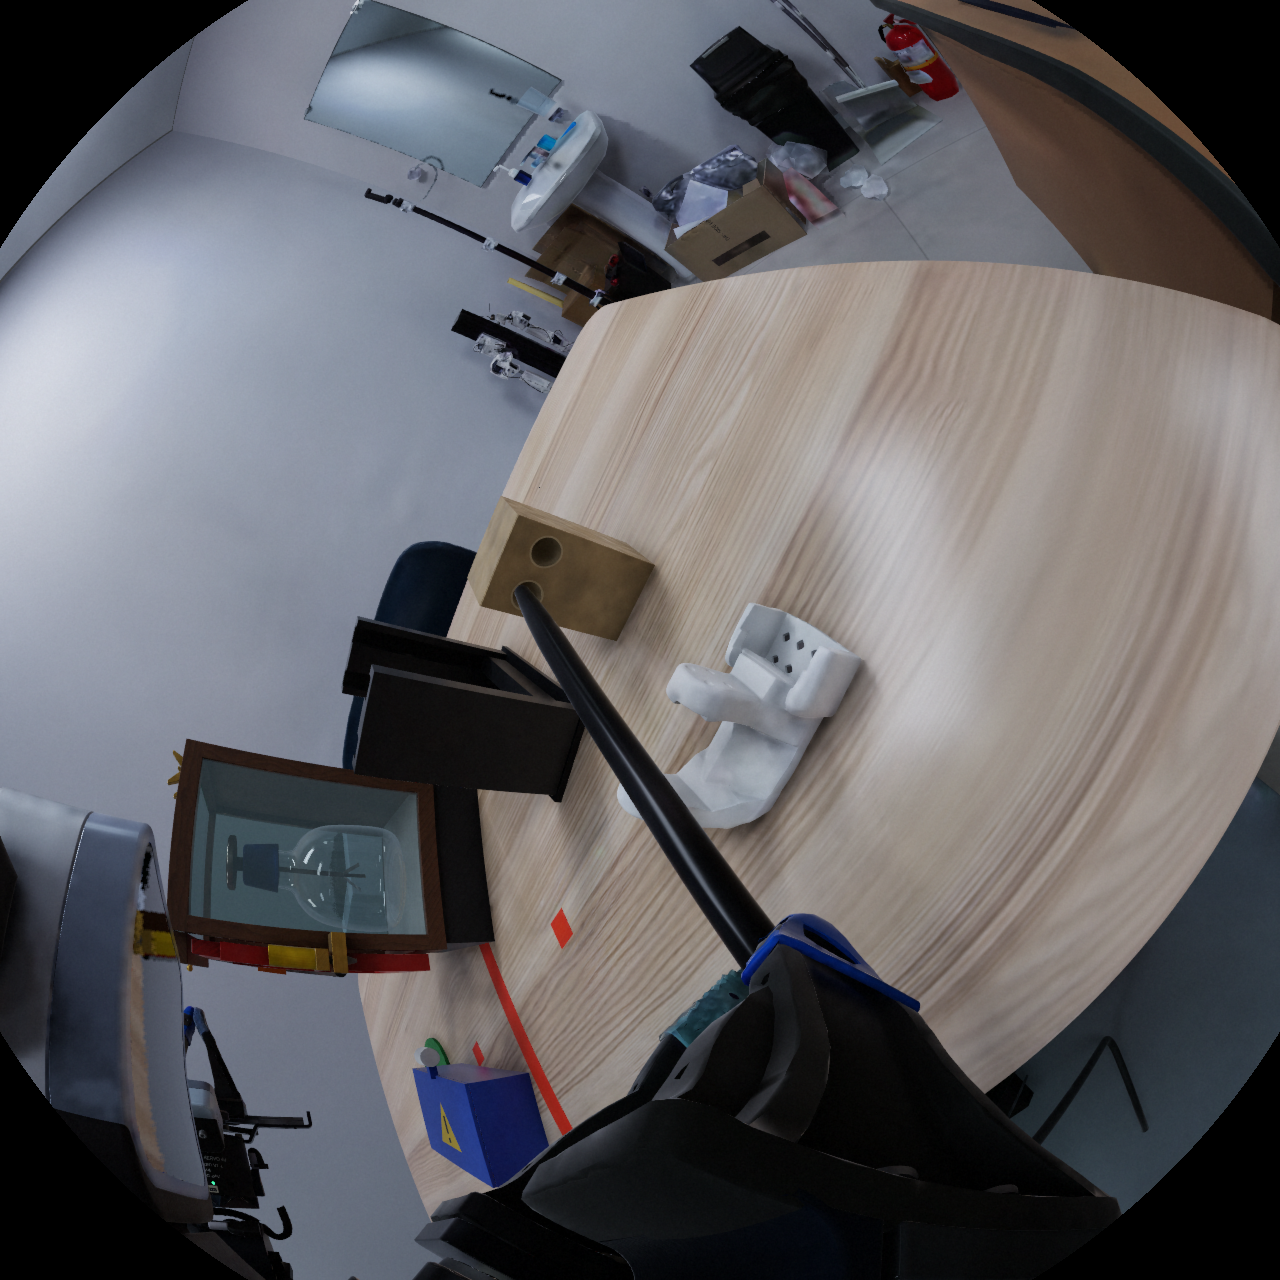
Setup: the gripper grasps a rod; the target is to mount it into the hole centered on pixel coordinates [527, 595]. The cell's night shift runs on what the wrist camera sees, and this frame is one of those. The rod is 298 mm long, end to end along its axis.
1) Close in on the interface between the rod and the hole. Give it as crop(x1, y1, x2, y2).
crop(430, 510, 560, 640)
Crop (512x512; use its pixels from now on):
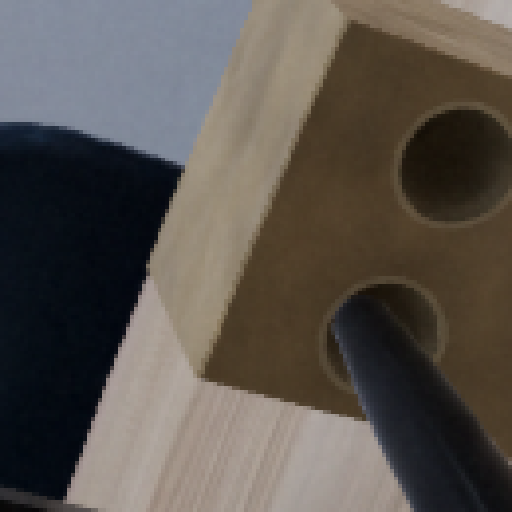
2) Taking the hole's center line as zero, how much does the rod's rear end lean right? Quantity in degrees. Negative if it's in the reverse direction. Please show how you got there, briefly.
Leading end at (358, 316)
30 mm back along its center line: (425, 425)
If it were straight, that would be at (430, 427)
The difference has a component of 4.5 px left
At about 8.9 px/mm, that's 4.5 / 8.9 = 0.5 mm
Its rear end leans asin(0.5 / 30) = 1° that way, so its leading end points right
Final answer: -1
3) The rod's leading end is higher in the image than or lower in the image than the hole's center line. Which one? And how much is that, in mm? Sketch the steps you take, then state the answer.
Leading end at (358, 316), hole at (383, 338)
Gap along the axis ≈ 15.9 mm
Pushed straight in, it lands at (327, 267)
Its miss has a component of 82.1 px up in the image
Scale that way ≈ 6.92 px/mm
Offset = 82.1 / 6.92 = 11.9 mm
Final answer: higher, 11.9 mm
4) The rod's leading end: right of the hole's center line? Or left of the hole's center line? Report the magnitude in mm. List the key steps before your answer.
Leading end at (358, 316), hole at (383, 338)
Gap along the axis ≈ 15.9 mm
Pushed straight in, it lands at (327, 267)
Its miss has a component of 47.6 px left
Scale that way ≈ 7.52 px/mm
Offset = 47.6 / 7.52 = 6.3 mm
Final answer: left, 6.3 mm
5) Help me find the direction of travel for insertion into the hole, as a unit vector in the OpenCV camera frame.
[-0.45, -0.48, 0.75]
